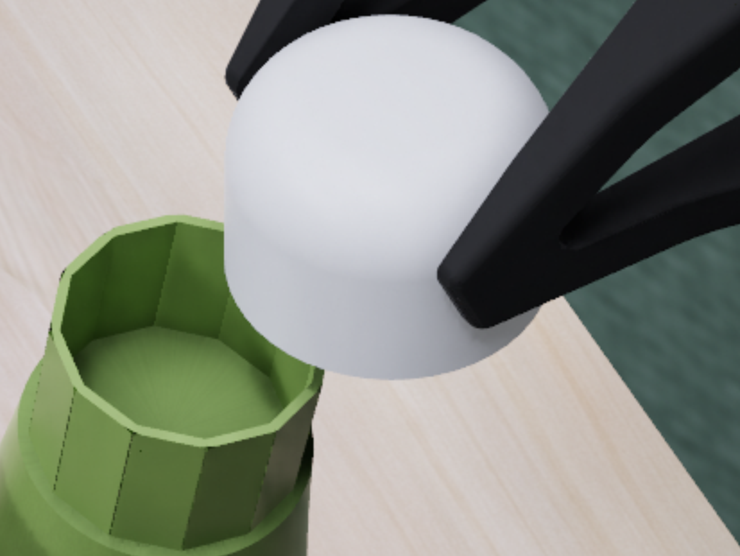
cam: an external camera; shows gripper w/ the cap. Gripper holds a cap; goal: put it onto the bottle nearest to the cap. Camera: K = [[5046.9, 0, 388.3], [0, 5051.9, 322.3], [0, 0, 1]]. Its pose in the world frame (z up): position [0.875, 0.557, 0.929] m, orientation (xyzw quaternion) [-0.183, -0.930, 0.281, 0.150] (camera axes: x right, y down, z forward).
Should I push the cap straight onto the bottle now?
No. Tilt the cap's back end 10° right and 6° closer to the camera, pivoting on its bottom. Move the cap 22.6 mm left and 12.9 mm closer to the camera. Then guide it straight on.
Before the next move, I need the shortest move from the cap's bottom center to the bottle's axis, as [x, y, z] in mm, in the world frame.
[25.8, -3.4, 0.0]
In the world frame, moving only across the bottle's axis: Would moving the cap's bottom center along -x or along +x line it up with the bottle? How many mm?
25.8 mm +x
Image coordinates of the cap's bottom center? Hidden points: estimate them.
[388, 260]
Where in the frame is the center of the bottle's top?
[191, 328]
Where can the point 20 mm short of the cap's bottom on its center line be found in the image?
[391, 151]
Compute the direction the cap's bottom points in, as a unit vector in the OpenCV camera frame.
[-0.02, 0.69, 0.72]
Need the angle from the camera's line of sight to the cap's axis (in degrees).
44
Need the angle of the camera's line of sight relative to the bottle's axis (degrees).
36
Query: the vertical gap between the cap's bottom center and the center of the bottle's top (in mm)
8.6
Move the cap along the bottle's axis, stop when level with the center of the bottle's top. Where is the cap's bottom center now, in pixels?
[377, 298]
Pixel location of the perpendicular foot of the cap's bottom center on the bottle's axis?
[201, 290]
